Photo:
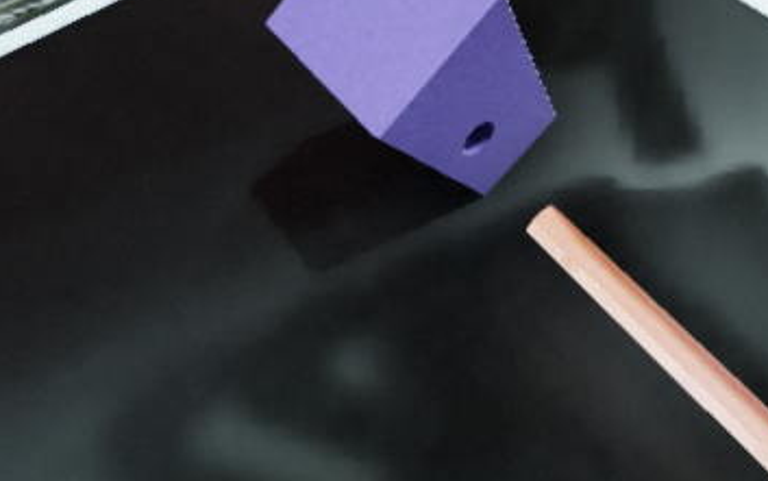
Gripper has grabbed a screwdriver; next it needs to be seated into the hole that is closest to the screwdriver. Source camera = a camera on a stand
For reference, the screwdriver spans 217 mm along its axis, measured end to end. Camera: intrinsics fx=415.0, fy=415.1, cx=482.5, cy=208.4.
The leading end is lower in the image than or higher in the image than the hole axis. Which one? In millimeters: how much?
lower, 2.9 mm
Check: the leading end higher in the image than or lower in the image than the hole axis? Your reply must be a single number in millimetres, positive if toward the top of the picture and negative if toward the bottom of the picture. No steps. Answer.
-2.9
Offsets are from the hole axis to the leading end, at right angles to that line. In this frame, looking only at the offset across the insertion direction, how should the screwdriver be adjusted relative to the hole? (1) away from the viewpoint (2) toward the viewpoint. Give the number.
1
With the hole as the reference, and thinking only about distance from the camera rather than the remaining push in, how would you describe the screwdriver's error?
Closer to the camera than the target
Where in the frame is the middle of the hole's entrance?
(478, 139)
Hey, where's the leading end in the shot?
(539, 218)
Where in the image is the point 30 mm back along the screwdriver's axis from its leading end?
(687, 363)
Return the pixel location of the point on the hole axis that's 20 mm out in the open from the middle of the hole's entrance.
(557, 210)
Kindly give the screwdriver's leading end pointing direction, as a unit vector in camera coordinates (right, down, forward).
[-0.66, -0.68, 0.34]
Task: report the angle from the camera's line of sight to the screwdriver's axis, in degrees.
77°
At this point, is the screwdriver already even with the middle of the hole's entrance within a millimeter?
no
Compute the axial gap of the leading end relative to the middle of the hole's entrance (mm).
19.3 mm
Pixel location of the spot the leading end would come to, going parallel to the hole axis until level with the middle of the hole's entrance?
(462, 146)
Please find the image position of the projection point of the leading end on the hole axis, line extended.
(553, 207)
